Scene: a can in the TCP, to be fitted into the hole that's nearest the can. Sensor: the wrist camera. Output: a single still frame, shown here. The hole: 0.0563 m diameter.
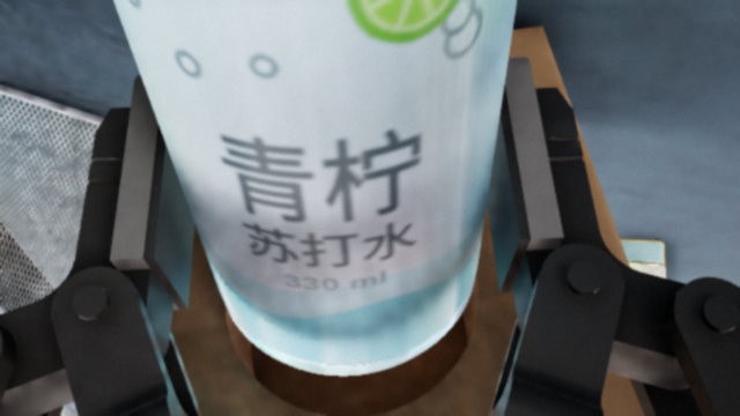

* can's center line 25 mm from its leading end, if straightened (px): (339, 205)

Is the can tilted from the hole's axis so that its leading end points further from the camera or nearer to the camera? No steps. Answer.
nearer

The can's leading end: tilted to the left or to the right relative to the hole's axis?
left

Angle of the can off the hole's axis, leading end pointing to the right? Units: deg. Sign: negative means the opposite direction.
-2
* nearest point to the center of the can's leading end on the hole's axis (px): (349, 278)
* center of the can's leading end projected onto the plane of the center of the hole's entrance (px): (349, 274)
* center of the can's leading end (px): (348, 263)
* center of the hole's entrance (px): (351, 289)

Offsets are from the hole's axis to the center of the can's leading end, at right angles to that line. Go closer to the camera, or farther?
Closer.
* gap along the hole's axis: 0.60 cm
